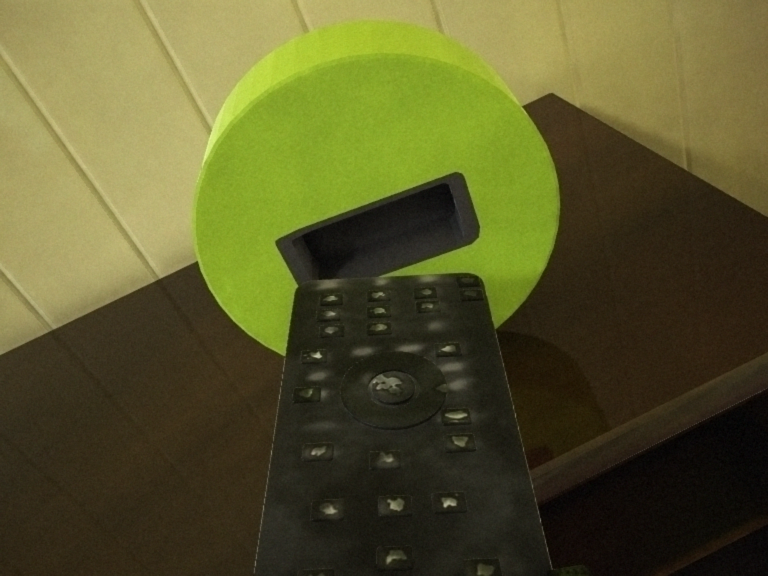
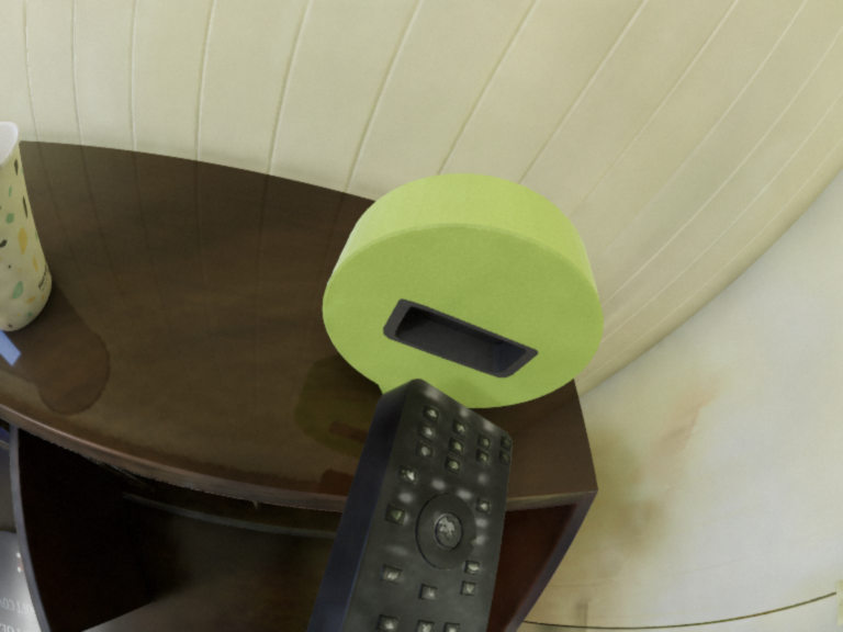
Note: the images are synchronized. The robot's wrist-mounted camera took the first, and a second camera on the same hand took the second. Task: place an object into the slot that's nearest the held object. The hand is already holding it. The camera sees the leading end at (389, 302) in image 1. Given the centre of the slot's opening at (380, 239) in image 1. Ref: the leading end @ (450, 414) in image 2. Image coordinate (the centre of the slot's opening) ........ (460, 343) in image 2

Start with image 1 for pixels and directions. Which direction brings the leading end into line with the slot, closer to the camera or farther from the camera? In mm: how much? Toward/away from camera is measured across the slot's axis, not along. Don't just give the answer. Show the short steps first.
Image 1: leading end at (389, 302), slot at (380, 239)
Image 2: leading end at (450, 414), slot at (460, 343)
Let g be the gap along the axis, d the offset away from image 1's camera, and s the offset to the right in image 1
s ≈ -0.5 mm
In image 1 it looks 20.6 mm out along the axis: 0.53 g + 0.85 d = 20.6
In image 2 it looks 29.6 mm out along the axis: 0.8 g + 0.49 d + 0.35 s = 29.6
Solving: g = 36.2 mm, d = 1.7 mm
Final answer: 1.7 mm closer
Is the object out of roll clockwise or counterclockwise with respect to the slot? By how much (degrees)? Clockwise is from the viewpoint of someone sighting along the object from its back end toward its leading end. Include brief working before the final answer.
Across its leading end, its midline runs from (306, 307) to (474, 298)
Matched to the slot, that would run from (312, 325) to (471, 279)
So it's rolled about 17° clockwise
Final answer: 17° clockwise
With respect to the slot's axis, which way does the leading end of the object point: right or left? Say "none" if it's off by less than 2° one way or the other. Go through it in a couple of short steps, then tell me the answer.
Leading end at (389, 302)
50 mm back along its center line: (395, 420)
If it were straight, that would be at (410, 418)
The difference has a component of 15.0 px left
At about 3.83 px/mm, that's 15.0 / 3.83 = 3.9 mm
Its back end leans asin(3.9 / 50) = 4° that way, so its leading end points right
Final answer: Right
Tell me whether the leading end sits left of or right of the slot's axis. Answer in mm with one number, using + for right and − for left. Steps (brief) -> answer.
Leading end at (389, 302), slot at (380, 239)
Gap along the axis ≈ 36.4 mm
Pushed straight in, it lands at (379, 242)
Its miss has a component of 1.4 px left
Scale that way ≈ 2.75 px/mm
Offset = 1.4 / 2.75 = 0.5 mm
Final answer: -0.5
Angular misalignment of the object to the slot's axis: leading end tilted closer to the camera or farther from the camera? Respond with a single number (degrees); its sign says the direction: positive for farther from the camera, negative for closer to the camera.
0
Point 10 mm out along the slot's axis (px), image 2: (458, 361)
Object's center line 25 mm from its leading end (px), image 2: (439, 470)
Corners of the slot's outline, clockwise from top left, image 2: (411, 304), (528, 350), (499, 375), (391, 336)
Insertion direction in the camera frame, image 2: [0.14, -0.75, 0.65]
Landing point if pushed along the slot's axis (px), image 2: (457, 344)
